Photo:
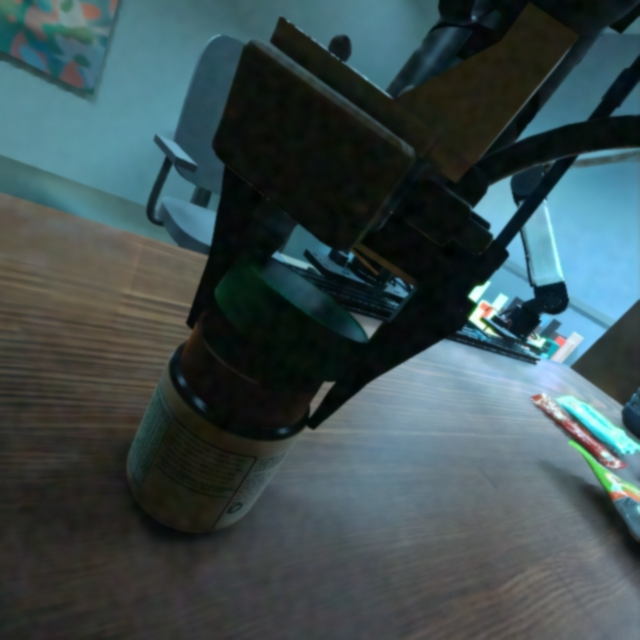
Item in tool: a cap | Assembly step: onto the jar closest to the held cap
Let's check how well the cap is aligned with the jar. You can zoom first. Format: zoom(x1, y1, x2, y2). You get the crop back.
zoom(180, 250, 410, 480)
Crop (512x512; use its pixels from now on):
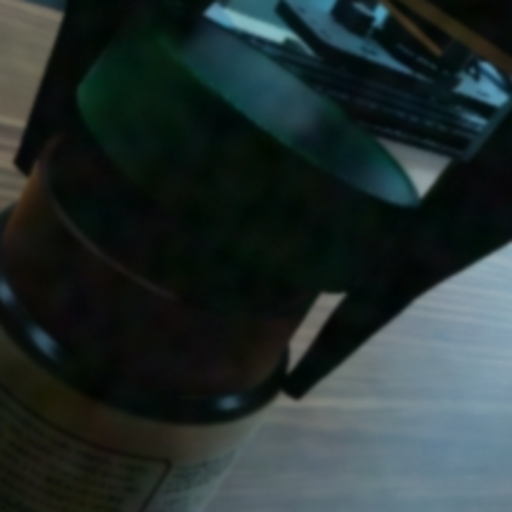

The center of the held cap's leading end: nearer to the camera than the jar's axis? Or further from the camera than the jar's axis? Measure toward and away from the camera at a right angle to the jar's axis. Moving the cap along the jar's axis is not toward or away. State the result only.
Further

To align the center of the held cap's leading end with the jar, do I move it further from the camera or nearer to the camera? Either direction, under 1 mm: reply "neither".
Nearer

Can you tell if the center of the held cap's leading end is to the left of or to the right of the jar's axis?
Right

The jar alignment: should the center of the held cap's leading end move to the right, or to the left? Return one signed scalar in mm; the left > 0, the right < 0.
3.2

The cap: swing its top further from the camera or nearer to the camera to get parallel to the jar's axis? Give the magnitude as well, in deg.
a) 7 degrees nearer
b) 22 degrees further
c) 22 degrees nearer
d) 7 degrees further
a

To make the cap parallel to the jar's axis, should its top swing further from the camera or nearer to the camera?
Nearer

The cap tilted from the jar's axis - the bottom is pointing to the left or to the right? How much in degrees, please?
7 degrees left

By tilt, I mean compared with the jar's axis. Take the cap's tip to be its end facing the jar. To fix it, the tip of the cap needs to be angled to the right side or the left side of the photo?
It needs to be angled to the right side.
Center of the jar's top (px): (189, 212)
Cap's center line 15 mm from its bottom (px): (270, 119)
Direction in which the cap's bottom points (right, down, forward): [-0.59, 0.78, 0.22]
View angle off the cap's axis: 72 degrees
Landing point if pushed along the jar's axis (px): (214, 201)
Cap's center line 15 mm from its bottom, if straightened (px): (261, 117)
